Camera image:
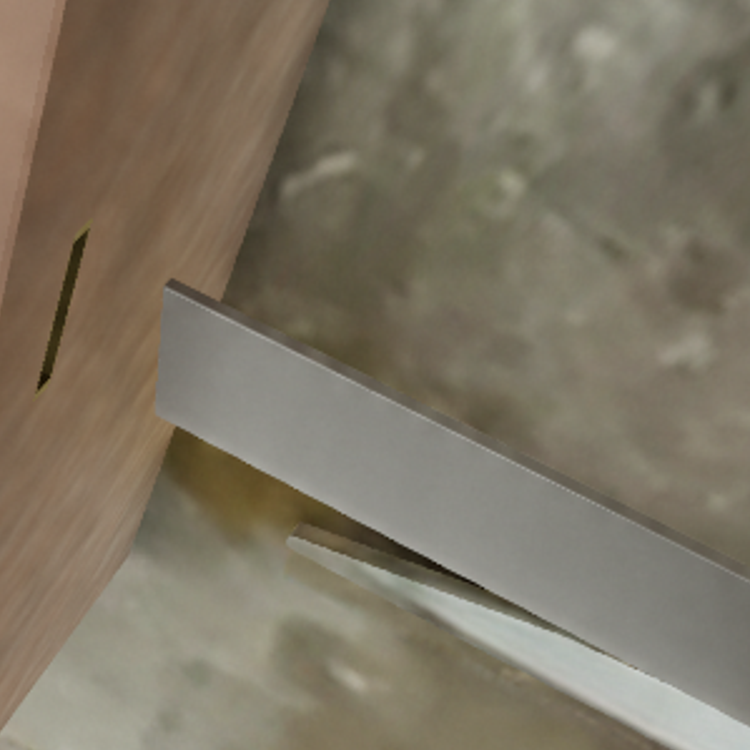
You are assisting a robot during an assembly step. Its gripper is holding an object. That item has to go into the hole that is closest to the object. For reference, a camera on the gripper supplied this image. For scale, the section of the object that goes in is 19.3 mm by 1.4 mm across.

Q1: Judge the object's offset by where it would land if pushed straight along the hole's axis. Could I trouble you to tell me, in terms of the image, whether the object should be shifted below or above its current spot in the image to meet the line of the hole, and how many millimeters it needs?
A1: Below, 2 mm

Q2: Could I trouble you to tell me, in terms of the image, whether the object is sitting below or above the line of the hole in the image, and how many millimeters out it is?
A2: Above, 2 mm

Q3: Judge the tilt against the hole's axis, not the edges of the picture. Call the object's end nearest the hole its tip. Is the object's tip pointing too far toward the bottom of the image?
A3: Yes

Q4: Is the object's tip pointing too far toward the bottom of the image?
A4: Yes

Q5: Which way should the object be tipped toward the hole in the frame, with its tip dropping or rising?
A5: rising

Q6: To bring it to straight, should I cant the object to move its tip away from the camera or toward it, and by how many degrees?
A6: Tip toward the camera, 7°

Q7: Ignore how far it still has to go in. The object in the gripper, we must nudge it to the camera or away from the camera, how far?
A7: To the camera, 5 mm.

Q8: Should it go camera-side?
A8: Yes.
